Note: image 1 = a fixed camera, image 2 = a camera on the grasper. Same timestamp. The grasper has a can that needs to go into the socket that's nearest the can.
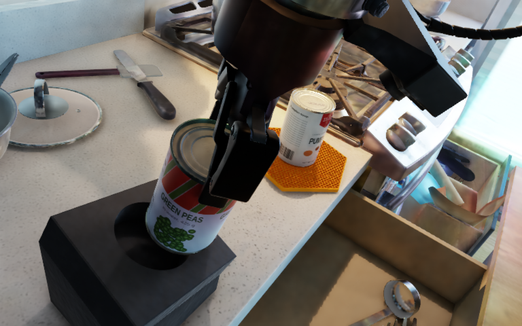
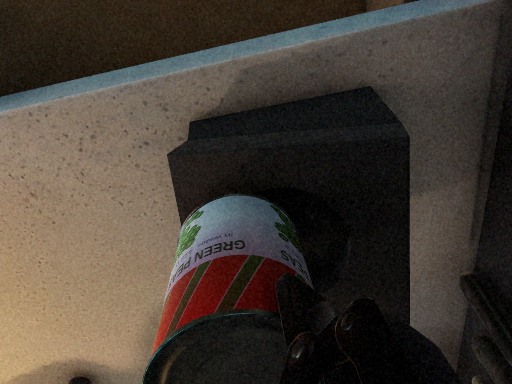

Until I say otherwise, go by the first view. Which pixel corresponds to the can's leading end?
[182, 221]
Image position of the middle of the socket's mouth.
[154, 234]
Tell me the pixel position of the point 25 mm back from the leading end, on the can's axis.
[189, 208]
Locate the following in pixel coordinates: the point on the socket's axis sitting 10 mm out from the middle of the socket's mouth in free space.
[159, 228]
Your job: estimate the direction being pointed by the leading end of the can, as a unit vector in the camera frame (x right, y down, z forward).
[-0.38, 0.63, 0.68]
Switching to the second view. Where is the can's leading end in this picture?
[238, 248]
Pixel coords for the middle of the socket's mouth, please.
[285, 246]
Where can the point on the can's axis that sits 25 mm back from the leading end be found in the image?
[239, 270]
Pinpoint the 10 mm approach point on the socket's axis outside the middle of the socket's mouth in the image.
[283, 254]
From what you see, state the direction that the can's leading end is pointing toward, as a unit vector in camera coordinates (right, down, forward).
[-0.05, -0.37, 0.93]
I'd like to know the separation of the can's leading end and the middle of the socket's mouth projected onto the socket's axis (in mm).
12.9
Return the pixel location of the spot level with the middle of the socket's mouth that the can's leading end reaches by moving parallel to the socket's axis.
[243, 238]
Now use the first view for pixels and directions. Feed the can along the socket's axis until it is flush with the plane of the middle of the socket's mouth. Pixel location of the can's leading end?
[177, 229]
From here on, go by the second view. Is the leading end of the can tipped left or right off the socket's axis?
Left
